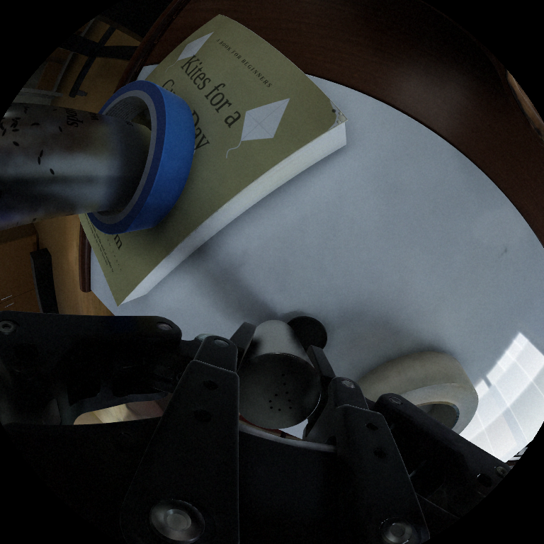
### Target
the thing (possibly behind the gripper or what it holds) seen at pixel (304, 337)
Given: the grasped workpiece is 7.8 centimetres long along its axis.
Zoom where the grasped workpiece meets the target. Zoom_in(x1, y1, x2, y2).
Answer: zoom_in(180, 250, 410, 480)
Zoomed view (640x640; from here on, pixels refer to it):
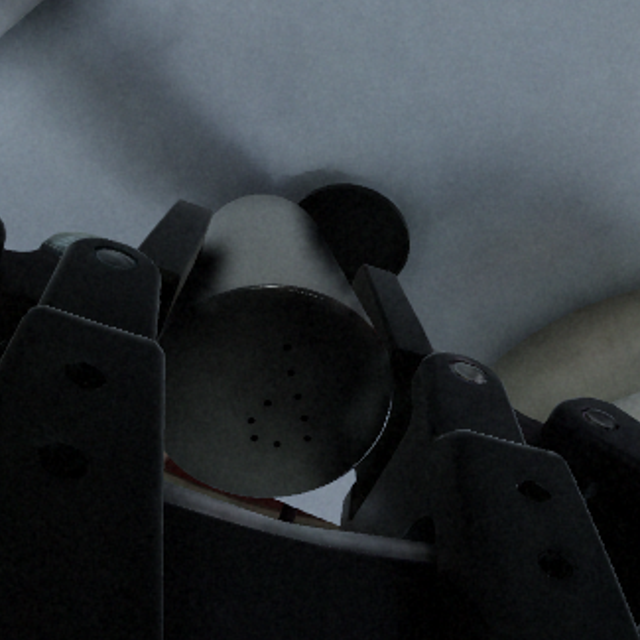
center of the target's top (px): (345, 244)
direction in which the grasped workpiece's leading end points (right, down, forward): [0.00, 0.08, 1.00]
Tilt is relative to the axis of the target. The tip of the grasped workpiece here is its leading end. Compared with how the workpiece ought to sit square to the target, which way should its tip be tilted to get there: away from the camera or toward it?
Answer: Toward it
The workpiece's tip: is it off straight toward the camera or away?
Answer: Away, by 25°.
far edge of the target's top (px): (325, 290)
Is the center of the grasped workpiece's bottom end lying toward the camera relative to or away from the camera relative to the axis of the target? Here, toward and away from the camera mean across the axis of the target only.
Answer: away
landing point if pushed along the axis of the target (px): (270, 237)
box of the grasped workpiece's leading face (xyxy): [198, 194, 324, 314]
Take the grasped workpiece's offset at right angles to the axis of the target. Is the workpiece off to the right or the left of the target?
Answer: It's off to the left.
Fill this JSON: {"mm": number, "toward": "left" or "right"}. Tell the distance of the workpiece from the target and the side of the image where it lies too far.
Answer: {"mm": 18.7, "toward": "left"}
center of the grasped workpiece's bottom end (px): (261, 256)
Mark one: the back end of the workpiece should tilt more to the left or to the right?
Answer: left
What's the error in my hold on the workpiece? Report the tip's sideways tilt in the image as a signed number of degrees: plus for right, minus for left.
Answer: -9°
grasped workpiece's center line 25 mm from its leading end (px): (262, 284)
